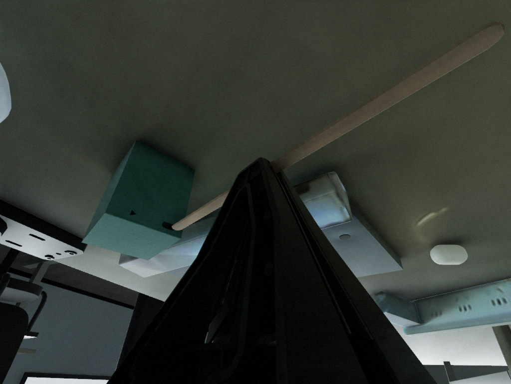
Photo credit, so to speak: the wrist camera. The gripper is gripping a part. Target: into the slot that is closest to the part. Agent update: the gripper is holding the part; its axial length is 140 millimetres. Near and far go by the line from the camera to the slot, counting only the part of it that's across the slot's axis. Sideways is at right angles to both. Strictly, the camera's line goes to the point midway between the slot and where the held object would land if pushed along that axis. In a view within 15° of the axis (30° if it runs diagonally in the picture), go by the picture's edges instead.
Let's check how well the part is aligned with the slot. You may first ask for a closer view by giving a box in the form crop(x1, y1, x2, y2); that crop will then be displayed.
crop(110, 190, 210, 290)
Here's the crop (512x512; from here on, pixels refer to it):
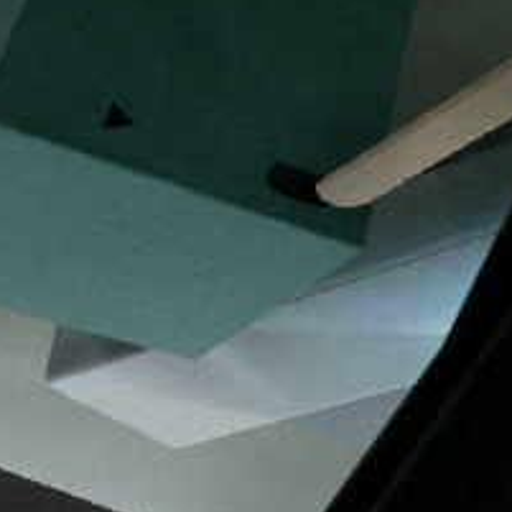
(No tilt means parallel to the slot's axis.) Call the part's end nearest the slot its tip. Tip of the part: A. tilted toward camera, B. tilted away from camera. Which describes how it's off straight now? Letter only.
B
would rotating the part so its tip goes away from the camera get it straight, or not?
no
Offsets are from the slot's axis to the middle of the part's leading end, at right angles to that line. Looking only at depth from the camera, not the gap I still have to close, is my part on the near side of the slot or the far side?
It's on the near side.
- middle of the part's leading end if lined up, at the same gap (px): (339, 156)
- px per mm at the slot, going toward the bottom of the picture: 8.8
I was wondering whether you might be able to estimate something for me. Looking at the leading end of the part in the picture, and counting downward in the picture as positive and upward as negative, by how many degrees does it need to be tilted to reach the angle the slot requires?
+2°
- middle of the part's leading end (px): (331, 199)
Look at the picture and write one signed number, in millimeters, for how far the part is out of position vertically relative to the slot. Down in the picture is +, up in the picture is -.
+3 mm
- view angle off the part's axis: 30°
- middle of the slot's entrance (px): (301, 185)
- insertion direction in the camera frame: [-0.67, 0.43, 0.61]
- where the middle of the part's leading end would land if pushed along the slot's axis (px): (293, 227)
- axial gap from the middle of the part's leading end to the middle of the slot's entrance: 9 mm
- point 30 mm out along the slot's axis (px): (438, 80)
